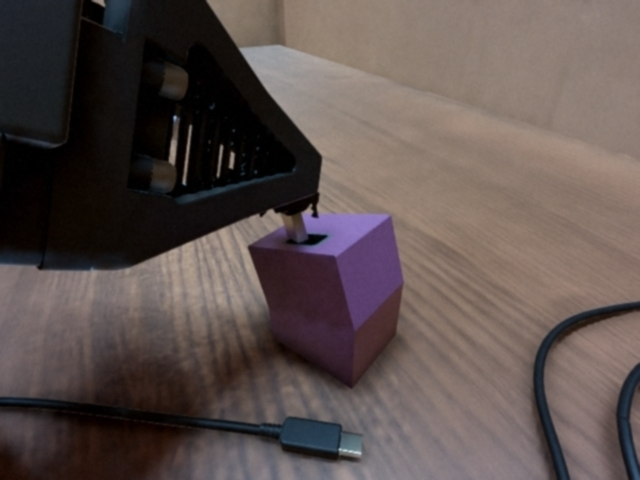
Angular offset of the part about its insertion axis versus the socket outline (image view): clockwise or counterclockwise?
clockwise
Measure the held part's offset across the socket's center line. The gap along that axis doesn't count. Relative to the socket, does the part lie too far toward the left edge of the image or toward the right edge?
It lies too far toward the left edge.
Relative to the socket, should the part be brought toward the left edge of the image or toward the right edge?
It should be brought toward the right edge.
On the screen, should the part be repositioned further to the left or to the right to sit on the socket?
It should be repositioned further to the right.
